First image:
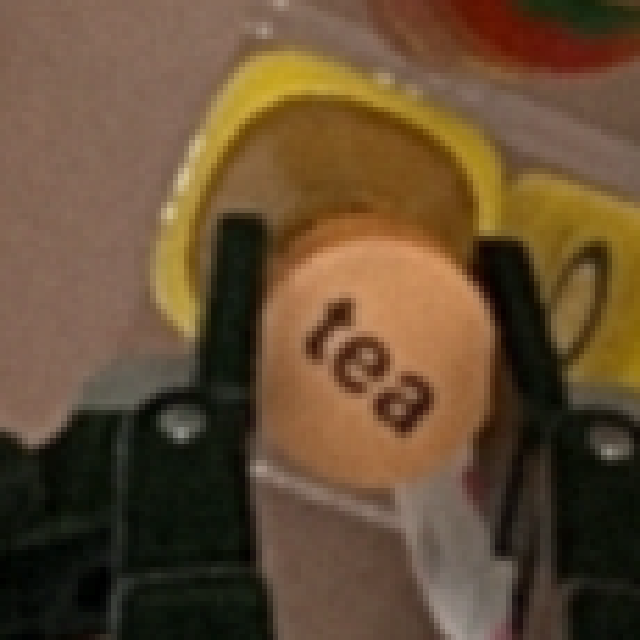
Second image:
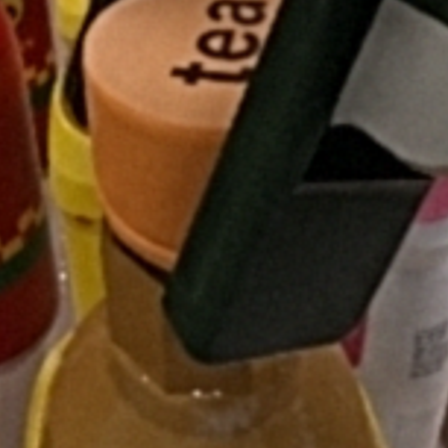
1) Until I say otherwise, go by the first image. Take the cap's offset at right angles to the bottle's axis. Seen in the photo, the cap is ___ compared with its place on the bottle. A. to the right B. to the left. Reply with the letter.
A
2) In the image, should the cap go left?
Yes
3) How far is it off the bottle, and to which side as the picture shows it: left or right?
1.5 mm to the right
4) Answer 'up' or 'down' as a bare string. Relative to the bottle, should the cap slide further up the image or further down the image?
up
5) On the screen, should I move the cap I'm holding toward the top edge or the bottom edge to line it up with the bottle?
top
